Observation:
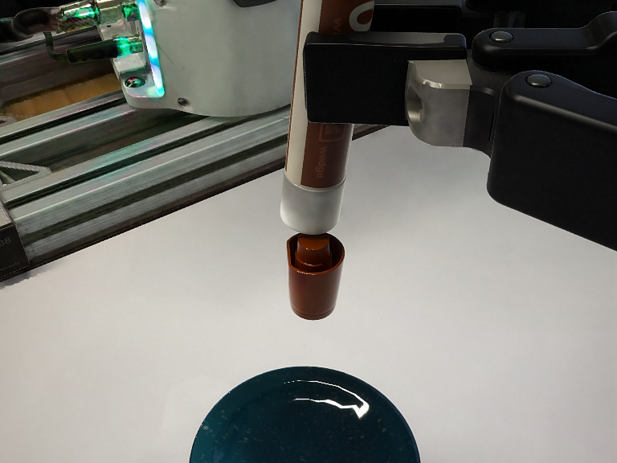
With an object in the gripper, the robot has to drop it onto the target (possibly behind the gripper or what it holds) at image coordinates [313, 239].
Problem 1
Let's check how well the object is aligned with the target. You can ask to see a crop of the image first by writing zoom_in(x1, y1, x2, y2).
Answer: zoom_in(210, 110, 390, 290)
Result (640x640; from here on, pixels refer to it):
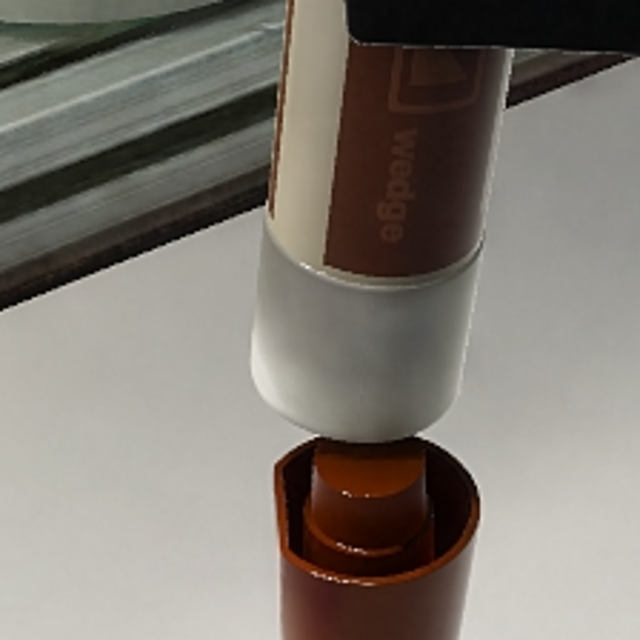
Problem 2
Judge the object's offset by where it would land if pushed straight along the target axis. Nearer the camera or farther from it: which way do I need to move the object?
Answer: Nearer the camera.
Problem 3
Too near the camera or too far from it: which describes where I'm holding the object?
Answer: Too far from it.
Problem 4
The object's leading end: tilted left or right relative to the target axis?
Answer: Left
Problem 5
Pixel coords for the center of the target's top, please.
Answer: (369, 458)
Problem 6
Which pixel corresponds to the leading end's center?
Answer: (355, 372)
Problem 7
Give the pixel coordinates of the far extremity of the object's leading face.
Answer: (355, 305)
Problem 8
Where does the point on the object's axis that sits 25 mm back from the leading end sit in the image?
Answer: (387, 131)
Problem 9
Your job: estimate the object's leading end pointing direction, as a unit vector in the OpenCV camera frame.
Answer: [-0.10, 0.74, 0.67]
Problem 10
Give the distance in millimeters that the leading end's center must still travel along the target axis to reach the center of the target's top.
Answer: 1.4 mm
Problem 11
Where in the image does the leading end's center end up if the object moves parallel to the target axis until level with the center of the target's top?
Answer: (355, 385)
